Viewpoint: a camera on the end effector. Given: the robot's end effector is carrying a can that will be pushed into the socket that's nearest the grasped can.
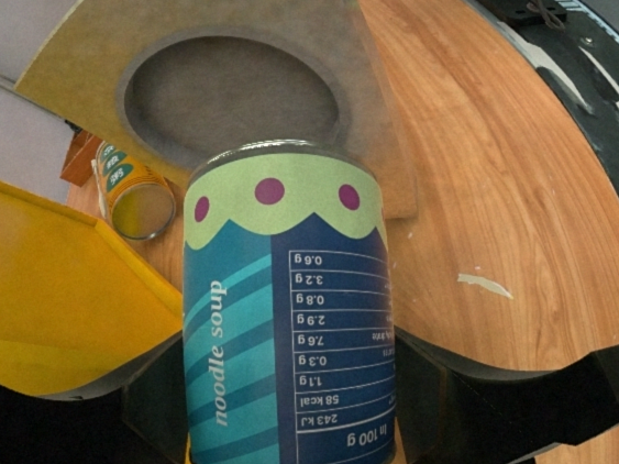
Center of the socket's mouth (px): (228, 122)
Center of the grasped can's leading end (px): (282, 191)
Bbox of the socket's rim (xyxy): [124, 36, 338, 177]
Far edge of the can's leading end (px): (270, 223)
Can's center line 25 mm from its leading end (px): (284, 244)
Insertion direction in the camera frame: [0.09, -0.99, 0.14]
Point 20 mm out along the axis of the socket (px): (218, 160)
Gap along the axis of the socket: 18.8 mm
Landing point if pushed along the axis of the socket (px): (286, 157)

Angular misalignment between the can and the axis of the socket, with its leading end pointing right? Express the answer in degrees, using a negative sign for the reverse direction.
-8

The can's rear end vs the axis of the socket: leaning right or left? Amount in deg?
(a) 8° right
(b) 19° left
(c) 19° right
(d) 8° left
a

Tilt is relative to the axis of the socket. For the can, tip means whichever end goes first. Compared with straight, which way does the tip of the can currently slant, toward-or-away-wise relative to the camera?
Toward the camera

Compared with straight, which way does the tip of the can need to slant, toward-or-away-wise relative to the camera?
Away from the camera

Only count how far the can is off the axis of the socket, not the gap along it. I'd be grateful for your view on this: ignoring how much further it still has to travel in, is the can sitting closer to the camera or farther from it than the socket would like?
farther

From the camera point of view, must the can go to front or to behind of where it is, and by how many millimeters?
To front, 19.3 mm
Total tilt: 8°
